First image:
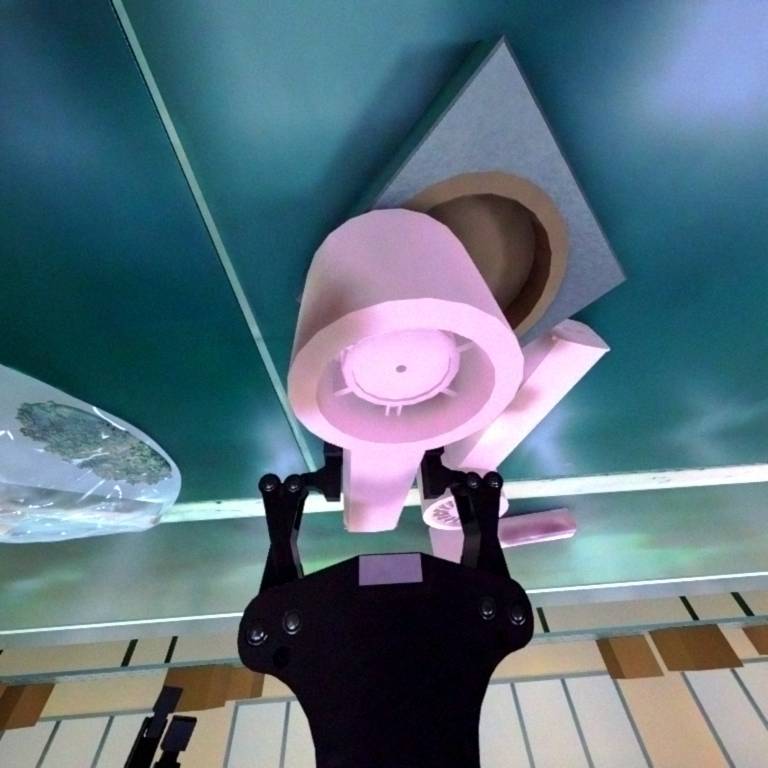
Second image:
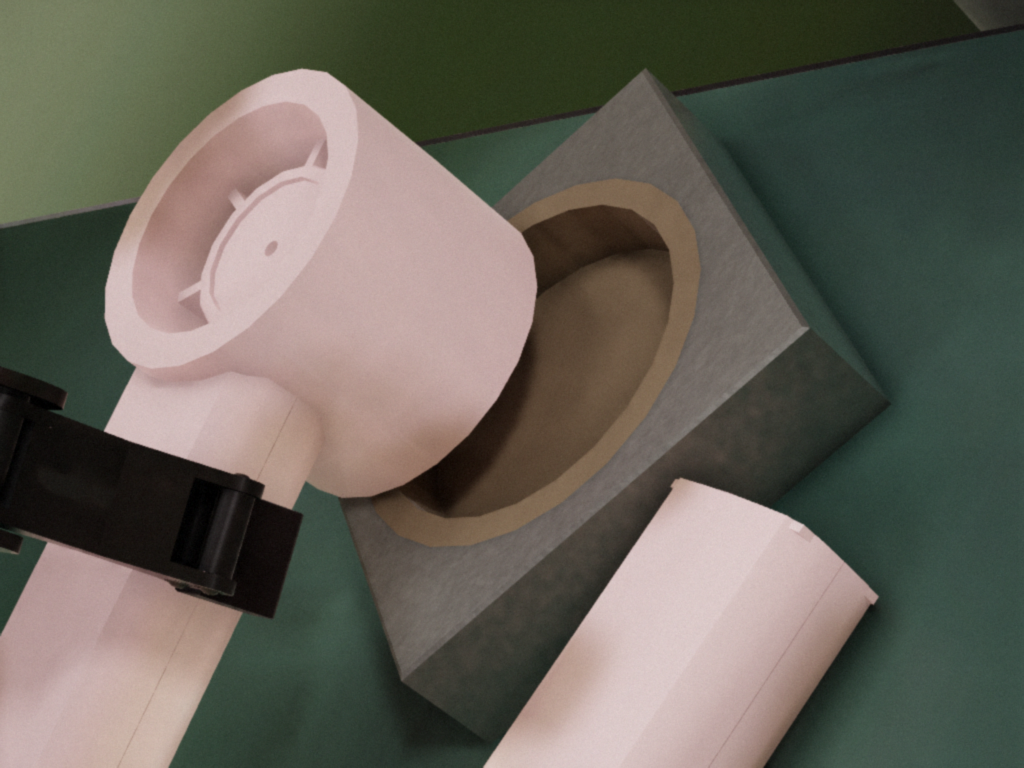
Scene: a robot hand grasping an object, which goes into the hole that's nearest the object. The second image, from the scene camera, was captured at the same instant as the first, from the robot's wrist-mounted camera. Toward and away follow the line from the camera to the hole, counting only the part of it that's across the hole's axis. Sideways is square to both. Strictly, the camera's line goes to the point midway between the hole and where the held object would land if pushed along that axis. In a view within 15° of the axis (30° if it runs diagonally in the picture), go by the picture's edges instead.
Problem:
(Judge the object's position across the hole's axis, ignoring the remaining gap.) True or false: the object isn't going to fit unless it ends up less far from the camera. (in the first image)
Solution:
False
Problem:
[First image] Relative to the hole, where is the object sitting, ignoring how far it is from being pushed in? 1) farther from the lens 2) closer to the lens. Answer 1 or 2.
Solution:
2
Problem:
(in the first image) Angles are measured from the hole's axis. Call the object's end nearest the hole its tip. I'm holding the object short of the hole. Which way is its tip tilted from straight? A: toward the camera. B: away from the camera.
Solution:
A
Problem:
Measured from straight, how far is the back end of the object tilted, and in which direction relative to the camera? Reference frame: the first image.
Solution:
3°, away from the camera
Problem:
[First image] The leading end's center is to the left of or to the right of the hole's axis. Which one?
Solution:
Left
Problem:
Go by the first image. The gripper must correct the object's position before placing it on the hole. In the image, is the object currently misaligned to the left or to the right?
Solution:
To the left
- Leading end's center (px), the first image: (389, 297)
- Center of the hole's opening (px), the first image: (461, 291)
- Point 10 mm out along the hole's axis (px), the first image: (468, 305)
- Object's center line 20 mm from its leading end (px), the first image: (395, 331)
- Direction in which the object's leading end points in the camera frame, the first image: [-0.08, -0.75, 0.66]
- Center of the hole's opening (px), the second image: (525, 358)
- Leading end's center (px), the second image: (410, 353)
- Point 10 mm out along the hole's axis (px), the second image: (489, 327)
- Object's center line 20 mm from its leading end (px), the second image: (336, 297)
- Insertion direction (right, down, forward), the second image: [0.63, 0.53, 0.57]
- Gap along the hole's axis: 3 mm
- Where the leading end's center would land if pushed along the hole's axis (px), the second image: (422, 363)
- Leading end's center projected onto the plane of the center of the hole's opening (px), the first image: (389, 292)
